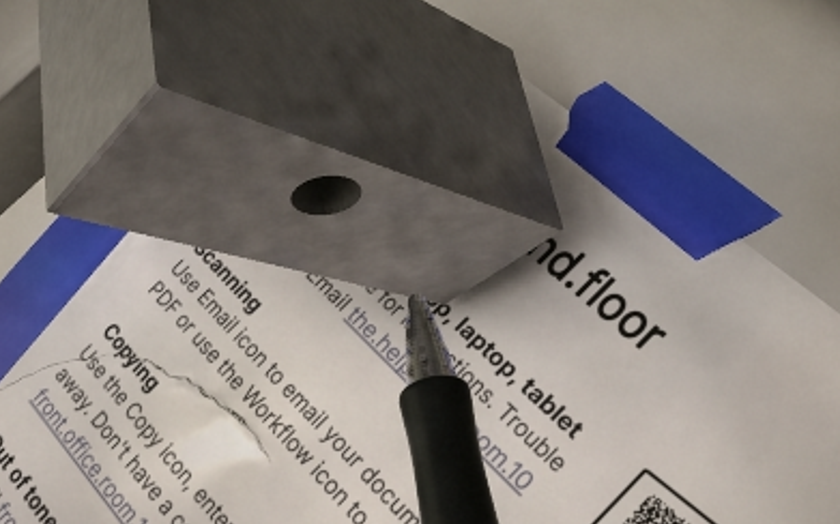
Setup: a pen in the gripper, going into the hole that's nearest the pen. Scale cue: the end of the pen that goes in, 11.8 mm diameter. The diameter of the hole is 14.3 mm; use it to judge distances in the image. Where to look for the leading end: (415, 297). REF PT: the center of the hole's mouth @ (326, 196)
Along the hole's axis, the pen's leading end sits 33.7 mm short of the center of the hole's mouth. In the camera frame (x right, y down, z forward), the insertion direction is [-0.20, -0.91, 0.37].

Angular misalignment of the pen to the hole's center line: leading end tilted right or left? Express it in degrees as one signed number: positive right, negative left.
1
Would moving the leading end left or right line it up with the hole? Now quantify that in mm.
left, 12.6 mm
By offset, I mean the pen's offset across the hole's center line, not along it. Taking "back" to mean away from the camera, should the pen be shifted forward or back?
back
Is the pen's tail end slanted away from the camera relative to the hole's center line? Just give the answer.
no
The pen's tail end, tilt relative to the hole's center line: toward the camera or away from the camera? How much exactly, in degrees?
toward, 6 degrees
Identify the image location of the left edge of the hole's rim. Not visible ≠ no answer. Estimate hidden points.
(291, 202)
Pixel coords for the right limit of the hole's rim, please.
(361, 189)
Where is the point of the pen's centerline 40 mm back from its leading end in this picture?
(458, 519)
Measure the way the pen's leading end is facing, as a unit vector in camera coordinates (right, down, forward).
[-0.19, -0.86, 0.47]
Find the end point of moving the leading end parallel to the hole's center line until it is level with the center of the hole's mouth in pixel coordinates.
(381, 135)
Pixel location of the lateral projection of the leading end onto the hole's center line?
(353, 348)
